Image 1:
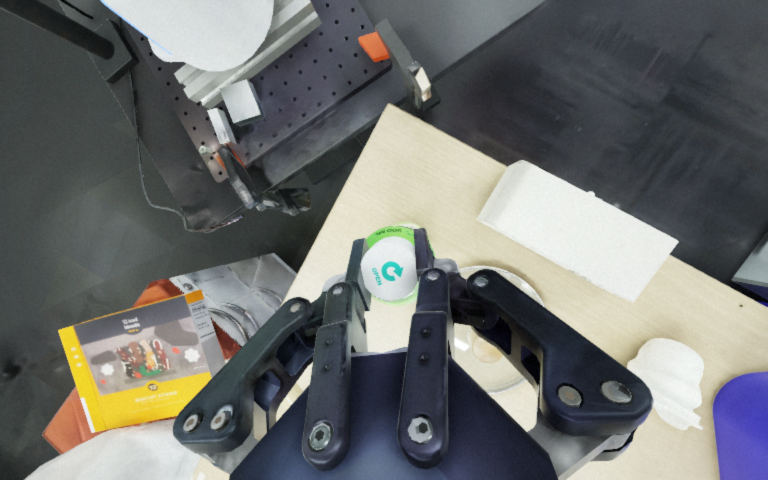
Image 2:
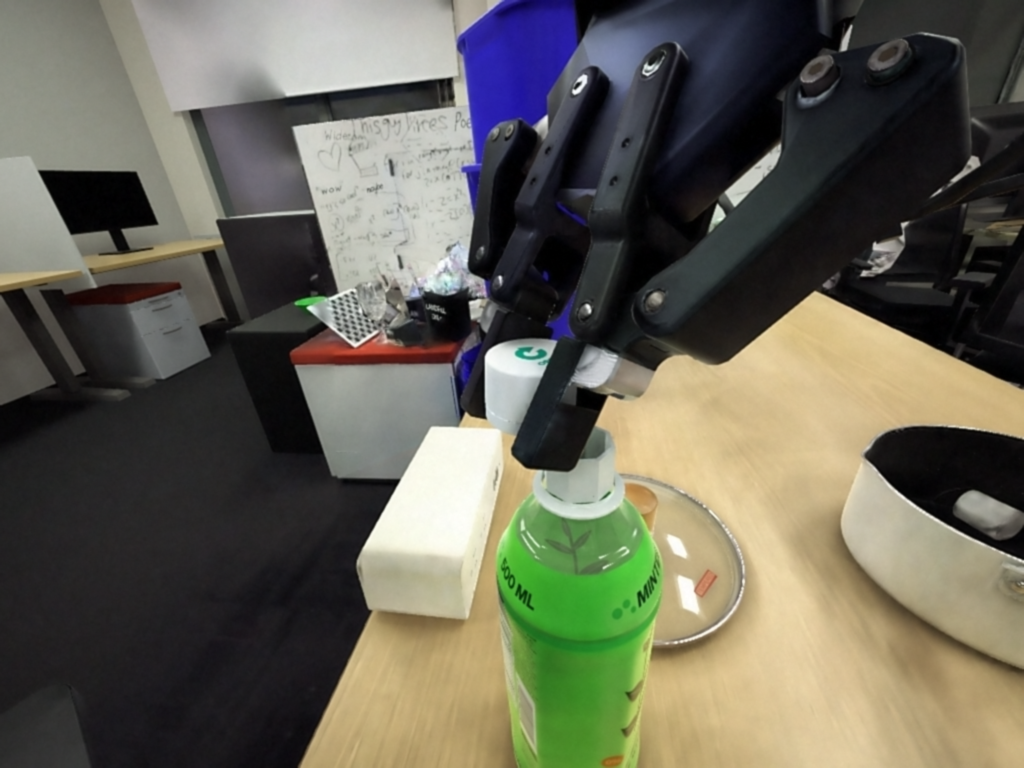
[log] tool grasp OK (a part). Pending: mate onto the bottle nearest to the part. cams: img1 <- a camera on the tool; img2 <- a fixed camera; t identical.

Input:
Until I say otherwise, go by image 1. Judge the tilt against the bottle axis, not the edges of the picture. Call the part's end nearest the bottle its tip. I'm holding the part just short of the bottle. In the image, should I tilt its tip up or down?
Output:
Down
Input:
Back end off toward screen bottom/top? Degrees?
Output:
Toward screen bottom, 3.0°
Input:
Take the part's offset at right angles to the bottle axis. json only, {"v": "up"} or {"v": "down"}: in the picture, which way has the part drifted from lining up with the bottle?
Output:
{"v": "up"}
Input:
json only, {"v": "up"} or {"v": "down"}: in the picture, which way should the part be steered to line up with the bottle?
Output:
{"v": "down"}
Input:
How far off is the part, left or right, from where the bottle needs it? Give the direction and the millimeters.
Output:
5.1 mm right
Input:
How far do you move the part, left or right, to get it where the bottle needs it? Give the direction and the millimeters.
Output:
5.1 mm left
